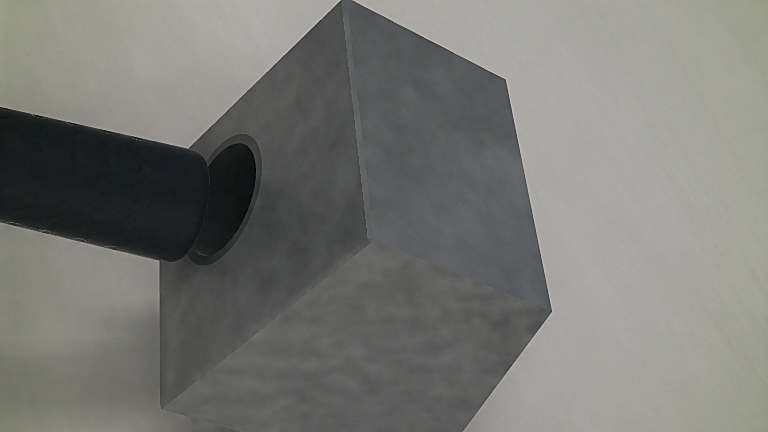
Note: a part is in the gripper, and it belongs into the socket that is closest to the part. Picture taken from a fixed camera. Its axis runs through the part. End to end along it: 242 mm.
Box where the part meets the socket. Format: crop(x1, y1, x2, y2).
crop(10, 20, 330, 340)
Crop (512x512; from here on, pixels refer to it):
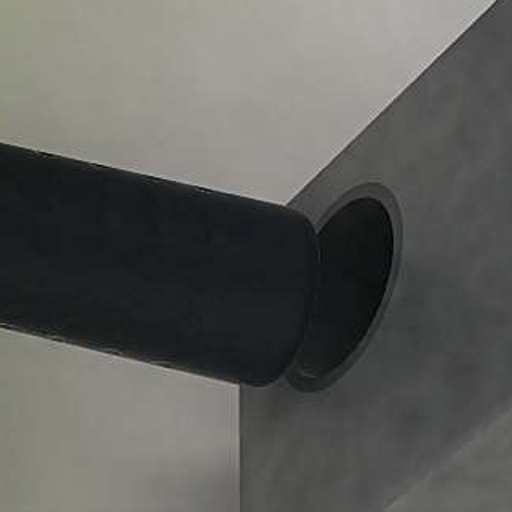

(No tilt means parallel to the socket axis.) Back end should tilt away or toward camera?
toward

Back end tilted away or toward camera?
away

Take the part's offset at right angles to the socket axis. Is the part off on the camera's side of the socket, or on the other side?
the other side

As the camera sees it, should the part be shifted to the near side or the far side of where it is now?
the near side

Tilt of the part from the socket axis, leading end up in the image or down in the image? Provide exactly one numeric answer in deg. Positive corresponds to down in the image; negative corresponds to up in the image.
-7

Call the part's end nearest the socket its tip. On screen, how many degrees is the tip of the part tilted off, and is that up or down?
7°, up

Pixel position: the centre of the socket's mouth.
[338, 287]

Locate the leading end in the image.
[287, 301]

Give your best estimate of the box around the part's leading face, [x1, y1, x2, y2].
[252, 213, 325, 390]

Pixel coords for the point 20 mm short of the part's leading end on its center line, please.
[130, 264]

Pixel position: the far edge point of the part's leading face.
[259, 288]

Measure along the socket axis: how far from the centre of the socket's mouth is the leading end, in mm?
5 mm

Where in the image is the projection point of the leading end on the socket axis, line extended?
[303, 273]

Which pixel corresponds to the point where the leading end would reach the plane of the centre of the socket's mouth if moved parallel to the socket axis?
[322, 314]

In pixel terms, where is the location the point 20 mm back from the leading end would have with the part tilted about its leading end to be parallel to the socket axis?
[142, 246]
